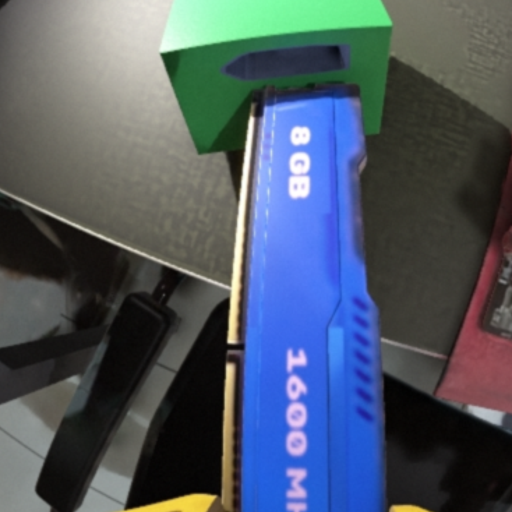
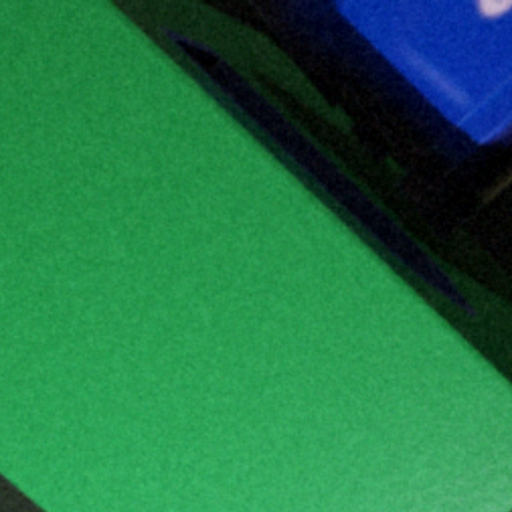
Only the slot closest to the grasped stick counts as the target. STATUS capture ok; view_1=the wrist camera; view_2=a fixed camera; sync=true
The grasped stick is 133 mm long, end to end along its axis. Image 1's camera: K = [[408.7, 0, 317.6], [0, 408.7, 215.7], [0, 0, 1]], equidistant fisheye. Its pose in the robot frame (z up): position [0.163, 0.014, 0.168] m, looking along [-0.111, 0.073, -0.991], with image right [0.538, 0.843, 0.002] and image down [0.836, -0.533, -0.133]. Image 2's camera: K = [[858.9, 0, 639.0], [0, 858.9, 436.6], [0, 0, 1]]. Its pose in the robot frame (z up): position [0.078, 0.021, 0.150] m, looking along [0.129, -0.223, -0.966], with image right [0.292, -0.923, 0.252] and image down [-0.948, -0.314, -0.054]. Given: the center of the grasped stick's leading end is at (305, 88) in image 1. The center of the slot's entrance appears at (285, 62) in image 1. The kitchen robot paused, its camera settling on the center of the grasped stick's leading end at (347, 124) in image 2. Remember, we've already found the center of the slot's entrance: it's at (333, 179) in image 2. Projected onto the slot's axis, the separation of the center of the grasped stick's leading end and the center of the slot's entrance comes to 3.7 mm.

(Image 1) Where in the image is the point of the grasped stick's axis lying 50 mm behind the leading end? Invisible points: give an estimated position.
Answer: (303, 231)

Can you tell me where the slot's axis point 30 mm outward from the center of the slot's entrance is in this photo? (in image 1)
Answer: (293, 133)

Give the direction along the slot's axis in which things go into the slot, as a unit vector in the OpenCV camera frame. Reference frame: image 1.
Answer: [-0.12, -0.85, 0.51]

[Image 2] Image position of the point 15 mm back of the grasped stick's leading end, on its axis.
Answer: (446, 34)

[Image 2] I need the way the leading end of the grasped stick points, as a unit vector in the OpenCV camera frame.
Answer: [-0.78, 0.61, 0.15]

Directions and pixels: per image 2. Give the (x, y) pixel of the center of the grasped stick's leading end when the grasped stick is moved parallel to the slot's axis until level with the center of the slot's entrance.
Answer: (325, 149)

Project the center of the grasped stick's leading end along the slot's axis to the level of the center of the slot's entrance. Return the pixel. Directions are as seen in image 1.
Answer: (304, 81)

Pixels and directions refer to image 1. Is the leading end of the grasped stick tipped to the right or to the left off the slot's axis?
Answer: Right

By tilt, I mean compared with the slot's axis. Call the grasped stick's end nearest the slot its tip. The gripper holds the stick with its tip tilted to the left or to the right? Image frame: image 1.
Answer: The tip is tilted to the right.

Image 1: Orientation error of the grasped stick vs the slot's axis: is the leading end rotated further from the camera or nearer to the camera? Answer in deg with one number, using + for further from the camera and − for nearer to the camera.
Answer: -1

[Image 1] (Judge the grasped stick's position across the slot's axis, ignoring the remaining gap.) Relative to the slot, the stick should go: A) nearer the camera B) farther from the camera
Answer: A

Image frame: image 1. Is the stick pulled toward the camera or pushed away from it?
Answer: pushed
